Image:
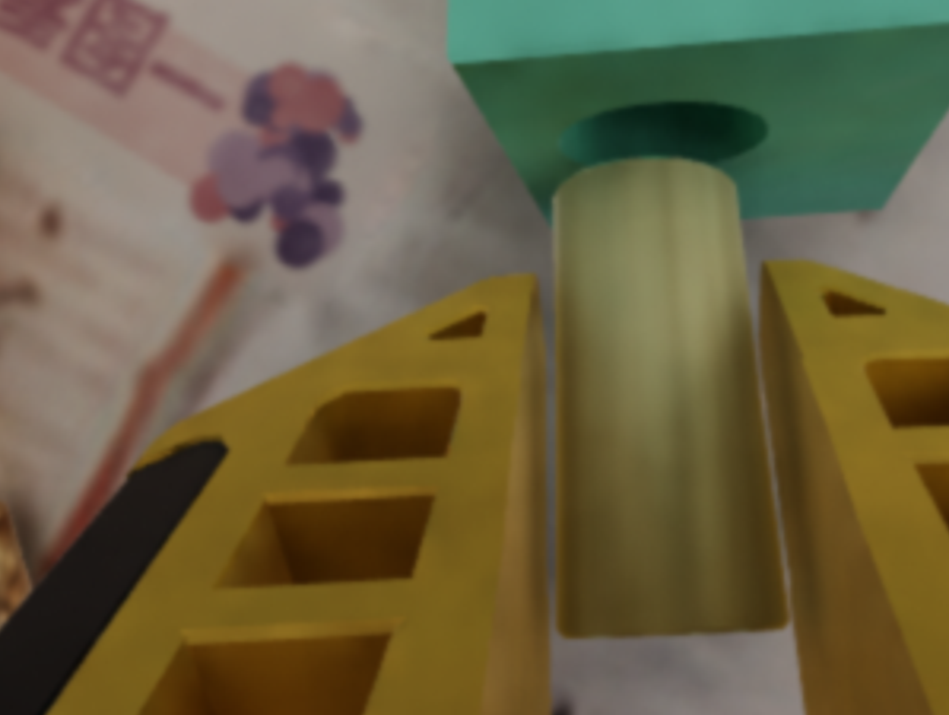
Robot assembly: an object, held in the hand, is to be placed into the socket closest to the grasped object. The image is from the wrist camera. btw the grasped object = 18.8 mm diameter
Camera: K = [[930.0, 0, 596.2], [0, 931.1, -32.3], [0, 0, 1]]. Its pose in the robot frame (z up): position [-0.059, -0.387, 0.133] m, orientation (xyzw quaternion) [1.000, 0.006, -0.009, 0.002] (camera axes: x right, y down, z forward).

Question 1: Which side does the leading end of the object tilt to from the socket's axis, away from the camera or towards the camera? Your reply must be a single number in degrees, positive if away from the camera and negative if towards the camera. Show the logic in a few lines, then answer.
If it were straight, the object would be seen about 75° from end-on
It's seen about 69° from end-on
Its back end leans 75 - 69 = 6° towards the camera, so its leading end points away from the camera
So: 6

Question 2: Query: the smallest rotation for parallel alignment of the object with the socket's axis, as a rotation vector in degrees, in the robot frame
[6, 1, 0]

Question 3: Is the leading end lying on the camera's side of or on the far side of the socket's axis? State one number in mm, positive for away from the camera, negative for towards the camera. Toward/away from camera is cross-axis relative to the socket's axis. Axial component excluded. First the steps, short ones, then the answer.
Leading end at (644, 191), socket at (662, 139)
Gap along the axis ≈ 1.8 mm
Pushed straight in, it lands at (643, 174)
Its miss has a component of 33.4 px away from the camera
Scale that way ≈ 3.02 px/mm
Offset = 33.4 / 3.02 = 11.1 mm
So: 11.1

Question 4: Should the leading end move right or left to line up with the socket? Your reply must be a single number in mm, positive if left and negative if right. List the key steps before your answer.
Leading end at (644, 191), socket at (662, 139)
Gap along the axis ≈ 1.8 mm
Pushed straight in, it lands at (643, 174)
Its miss has a component of 22.2 px left
Scale that way ≈ 10.03 px/mm
Offset = 22.2 / 10.03 = 2.2 mm
So: -2.2

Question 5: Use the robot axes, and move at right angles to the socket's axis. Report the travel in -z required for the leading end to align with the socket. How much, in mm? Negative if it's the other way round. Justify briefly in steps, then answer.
Move right ≈ 2.2 mm, along [1.00, 0.09, 0.03]
Move away from the camera ≈ -11.1 mm, along [0.07, -0.48, -0.87]
z: 2.2 × 0.03 + -11.1 × -0.87 = 9.7 mm
So: -9.7

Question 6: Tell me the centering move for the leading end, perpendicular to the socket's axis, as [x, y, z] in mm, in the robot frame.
[1.5, 5.5, 9.7]

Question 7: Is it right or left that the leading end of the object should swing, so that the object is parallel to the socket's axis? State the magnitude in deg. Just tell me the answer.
0 degrees

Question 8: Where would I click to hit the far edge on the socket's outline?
(664, 170)

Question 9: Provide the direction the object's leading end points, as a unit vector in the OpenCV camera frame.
[-0.03, -0.82, 0.57]

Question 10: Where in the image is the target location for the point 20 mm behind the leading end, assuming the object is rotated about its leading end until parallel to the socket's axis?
(659, 402)

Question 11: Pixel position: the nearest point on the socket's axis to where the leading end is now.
(664, 158)
